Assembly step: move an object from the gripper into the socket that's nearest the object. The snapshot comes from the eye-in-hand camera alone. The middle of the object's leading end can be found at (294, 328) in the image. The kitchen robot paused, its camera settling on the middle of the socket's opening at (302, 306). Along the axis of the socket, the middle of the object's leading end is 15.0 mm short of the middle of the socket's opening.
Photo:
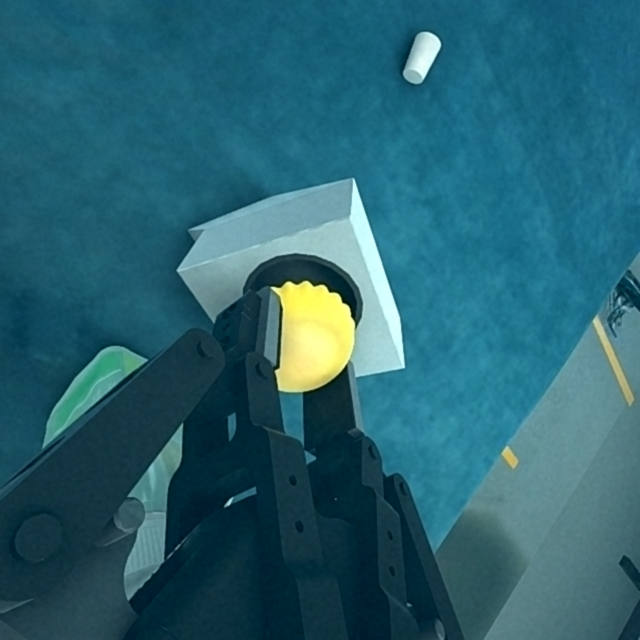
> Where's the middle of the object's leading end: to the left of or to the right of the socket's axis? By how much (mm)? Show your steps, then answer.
Leading end at (294, 328), socket at (302, 306)
Gap along the axis ≈ 15.0 mm
Pushed straight in, it lands at (299, 306)
Its miss has a component of 2.4 px left
Scale that way ≈ 2.29 px/mm
Offset = 2.4 / 2.29 = 1.0 mm
Answer: Left, 1.0 mm
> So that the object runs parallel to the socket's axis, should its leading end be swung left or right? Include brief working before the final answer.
Leading end at (294, 328)
20 mm back along its center line: (302, 358)
If it were straight, that would be at (287, 364)
The difference has a component of 13.7 px right
At about 2.73 px/mm, that's 13.7 / 2.73 = 5.0 mm
Its back end leans asin(5.0 / 20) = 14° that way, so its leading end points left
Answer: Right
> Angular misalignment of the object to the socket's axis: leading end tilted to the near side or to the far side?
Far side
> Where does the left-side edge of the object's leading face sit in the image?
(239, 324)
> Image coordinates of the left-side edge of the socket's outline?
(247, 294)
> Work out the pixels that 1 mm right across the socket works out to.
2.3
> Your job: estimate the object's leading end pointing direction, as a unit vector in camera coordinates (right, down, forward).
[-0.19, -0.53, 0.83]
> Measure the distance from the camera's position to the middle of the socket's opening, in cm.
17.1 cm
